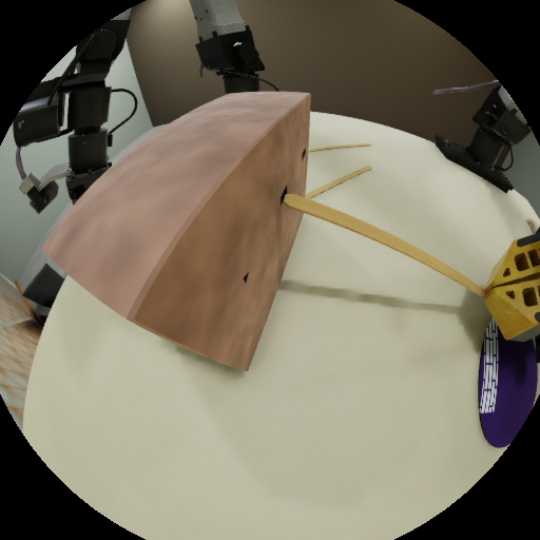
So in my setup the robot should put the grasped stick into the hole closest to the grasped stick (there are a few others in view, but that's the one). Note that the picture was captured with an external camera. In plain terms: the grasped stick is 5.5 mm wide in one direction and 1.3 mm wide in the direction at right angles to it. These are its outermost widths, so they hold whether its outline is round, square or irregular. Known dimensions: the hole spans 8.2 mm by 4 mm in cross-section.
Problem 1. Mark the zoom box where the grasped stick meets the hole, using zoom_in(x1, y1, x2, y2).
zoom_in(220, 120, 370, 270)
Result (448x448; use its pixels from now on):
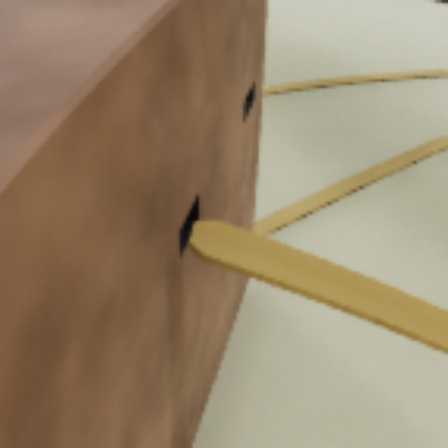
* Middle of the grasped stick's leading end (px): [190, 234]
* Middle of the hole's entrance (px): [190, 223]
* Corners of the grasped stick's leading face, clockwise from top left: [196, 216], [187, 246], [185, 253], [194, 222]
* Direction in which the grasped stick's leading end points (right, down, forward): [-0.95, -0.29, -0.07]
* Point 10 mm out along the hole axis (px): [265, 238]
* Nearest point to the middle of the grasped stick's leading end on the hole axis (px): [207, 226]
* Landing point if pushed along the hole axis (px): [171, 230]
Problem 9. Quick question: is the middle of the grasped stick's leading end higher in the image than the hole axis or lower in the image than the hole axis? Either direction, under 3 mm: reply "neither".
neither
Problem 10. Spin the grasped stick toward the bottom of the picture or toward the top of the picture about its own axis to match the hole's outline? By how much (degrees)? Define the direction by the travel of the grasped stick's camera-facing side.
Unclear from this view: somewhere between 35° up and 3° up. A closer look or another angle would help.
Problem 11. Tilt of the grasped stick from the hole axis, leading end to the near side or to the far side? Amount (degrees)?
Near side, 15°
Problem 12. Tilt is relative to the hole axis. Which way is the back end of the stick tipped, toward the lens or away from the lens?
Away from the lens
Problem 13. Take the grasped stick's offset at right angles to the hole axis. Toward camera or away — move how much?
9 mm away from the camera.
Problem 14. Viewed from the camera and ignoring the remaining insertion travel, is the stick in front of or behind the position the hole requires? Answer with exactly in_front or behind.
in_front
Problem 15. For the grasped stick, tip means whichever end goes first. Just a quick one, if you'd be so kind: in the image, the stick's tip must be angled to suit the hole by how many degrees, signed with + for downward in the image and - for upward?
+8°
